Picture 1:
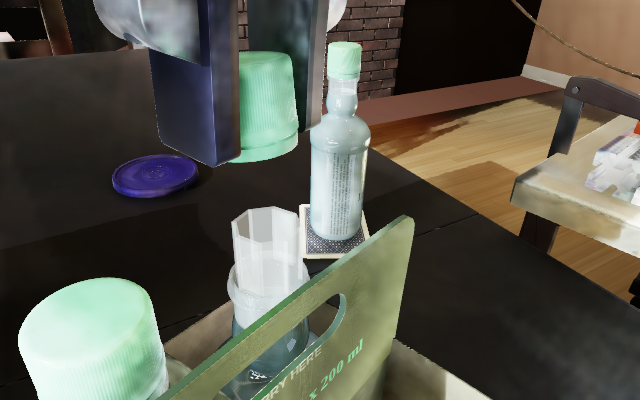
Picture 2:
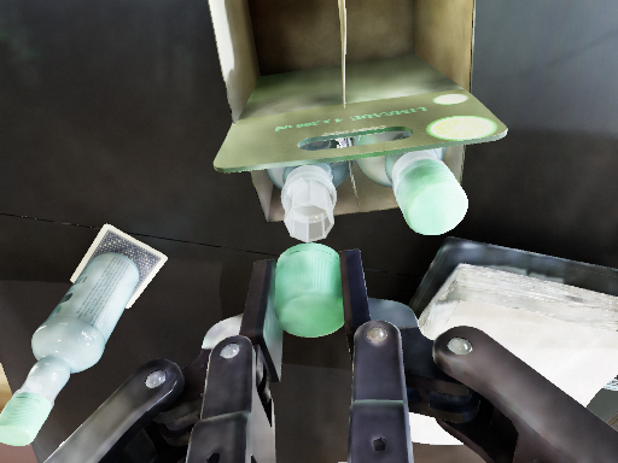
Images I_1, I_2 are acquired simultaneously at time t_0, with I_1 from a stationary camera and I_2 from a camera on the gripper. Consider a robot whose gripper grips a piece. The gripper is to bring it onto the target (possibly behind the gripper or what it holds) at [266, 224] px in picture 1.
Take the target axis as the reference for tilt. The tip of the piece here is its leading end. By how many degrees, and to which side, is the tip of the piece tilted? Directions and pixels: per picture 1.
4° to the right
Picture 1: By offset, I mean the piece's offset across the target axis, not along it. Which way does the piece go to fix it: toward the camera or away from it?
Toward the camera, 4.6 mm.
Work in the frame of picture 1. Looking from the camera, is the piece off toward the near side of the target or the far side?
Far side
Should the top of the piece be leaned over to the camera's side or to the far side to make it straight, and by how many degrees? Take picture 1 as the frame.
To the camera's side, 4 degrees.
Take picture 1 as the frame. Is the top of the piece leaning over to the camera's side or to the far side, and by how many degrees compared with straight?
To the far side, 4 degrees.
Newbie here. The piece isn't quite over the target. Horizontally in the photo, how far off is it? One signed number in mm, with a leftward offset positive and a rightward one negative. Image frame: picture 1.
+3.1 mm
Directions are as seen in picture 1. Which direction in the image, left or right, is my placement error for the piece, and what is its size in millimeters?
Left, 3.1 mm
